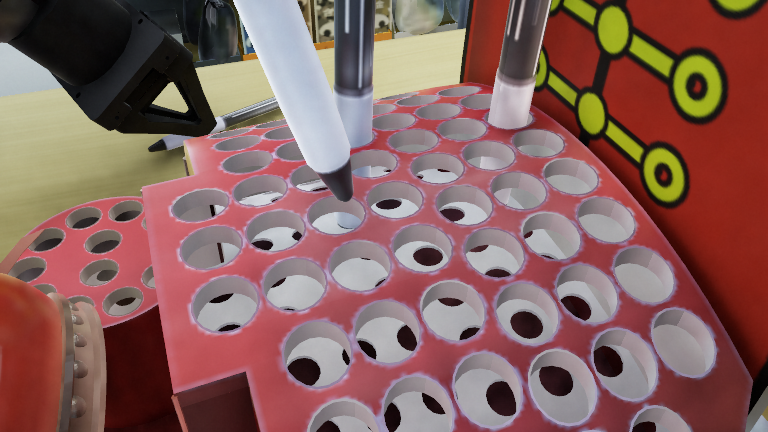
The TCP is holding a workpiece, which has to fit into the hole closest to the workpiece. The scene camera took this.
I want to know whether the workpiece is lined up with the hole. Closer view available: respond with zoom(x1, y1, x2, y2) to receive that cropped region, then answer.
zoom(250, 100, 440, 290)
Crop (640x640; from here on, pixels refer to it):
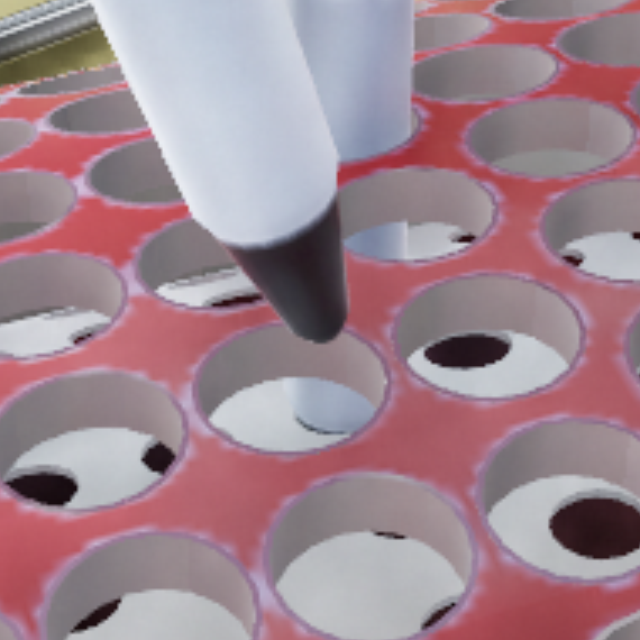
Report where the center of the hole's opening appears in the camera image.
(294, 386)
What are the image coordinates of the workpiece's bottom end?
(325, 331)
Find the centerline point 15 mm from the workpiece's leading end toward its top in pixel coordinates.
(255, 161)
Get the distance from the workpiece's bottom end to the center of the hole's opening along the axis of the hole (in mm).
3.1
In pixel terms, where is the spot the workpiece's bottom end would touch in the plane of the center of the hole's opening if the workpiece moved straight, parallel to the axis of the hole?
(326, 366)
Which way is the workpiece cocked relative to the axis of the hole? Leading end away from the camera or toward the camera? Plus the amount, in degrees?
1 degree away
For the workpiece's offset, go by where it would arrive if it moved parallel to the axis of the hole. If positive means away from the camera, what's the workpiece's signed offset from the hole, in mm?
+2.0 mm
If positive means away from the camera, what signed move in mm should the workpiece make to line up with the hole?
-2.0 mm
